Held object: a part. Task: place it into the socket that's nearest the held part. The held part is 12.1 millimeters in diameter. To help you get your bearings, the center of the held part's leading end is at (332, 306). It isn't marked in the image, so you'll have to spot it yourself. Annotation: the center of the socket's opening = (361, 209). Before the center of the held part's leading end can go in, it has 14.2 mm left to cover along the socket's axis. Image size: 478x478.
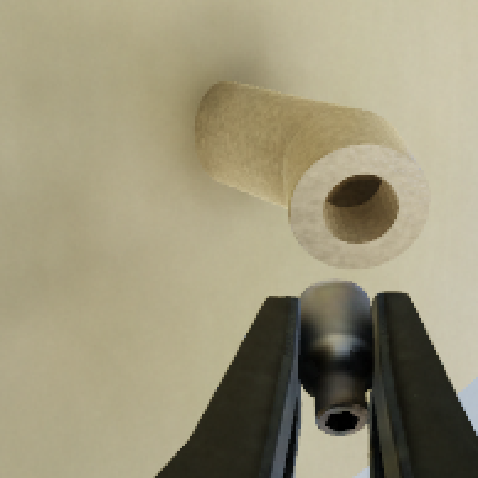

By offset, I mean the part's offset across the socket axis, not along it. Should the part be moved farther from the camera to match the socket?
No
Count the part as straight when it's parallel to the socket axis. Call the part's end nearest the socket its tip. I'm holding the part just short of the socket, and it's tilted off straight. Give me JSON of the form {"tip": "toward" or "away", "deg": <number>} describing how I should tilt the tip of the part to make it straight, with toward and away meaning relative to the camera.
{"tip": "away", "deg": 6}
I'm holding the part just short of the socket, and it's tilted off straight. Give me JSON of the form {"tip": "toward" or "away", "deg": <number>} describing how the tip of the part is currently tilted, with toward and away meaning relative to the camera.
{"tip": "toward", "deg": 6}
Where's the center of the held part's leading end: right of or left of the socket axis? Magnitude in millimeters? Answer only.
left, 9 mm
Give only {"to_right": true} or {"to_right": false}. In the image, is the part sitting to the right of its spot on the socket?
{"to_right": false}
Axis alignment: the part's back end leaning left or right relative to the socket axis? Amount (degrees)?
left, 5 deg
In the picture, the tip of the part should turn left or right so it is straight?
left
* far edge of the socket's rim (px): (369, 242)
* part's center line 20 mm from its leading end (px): (340, 402)
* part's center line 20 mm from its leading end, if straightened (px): (351, 390)
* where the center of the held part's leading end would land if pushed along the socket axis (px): (322, 259)
